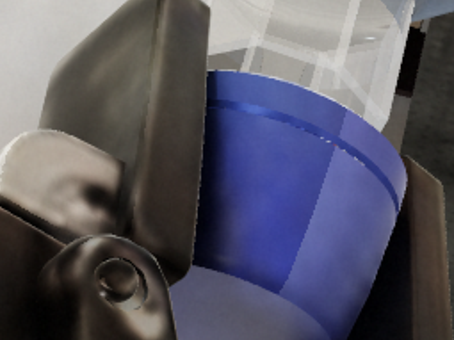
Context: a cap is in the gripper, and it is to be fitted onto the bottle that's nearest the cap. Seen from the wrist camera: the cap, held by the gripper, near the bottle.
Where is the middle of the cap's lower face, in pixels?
(271, 144)
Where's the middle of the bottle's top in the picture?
(276, 108)
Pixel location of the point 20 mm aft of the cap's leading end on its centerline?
(220, 304)
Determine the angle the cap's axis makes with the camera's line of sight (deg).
62°
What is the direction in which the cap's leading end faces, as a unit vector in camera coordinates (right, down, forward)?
[0.28, -0.81, 0.52]
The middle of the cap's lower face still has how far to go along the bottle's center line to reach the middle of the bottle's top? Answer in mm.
5 mm
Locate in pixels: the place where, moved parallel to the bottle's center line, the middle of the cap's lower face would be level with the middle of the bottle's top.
(281, 109)
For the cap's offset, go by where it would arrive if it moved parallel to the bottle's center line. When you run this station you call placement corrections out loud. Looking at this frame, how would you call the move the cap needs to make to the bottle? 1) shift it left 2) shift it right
1
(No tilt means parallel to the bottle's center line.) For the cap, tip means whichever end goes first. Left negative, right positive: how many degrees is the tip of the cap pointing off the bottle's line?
2°
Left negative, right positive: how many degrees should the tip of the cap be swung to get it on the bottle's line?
-2°
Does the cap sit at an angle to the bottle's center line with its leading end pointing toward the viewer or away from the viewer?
toward
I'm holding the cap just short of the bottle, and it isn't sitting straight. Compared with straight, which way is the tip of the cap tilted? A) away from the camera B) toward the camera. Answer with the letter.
B
